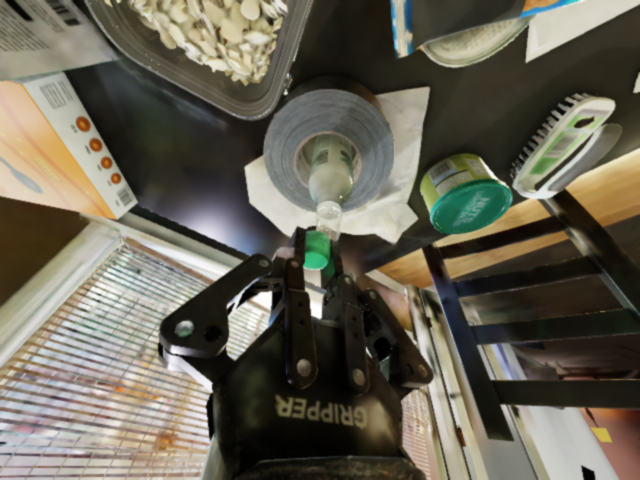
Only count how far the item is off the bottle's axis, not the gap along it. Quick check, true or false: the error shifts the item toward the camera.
False
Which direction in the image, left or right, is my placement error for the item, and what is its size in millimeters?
Left, 10 mm
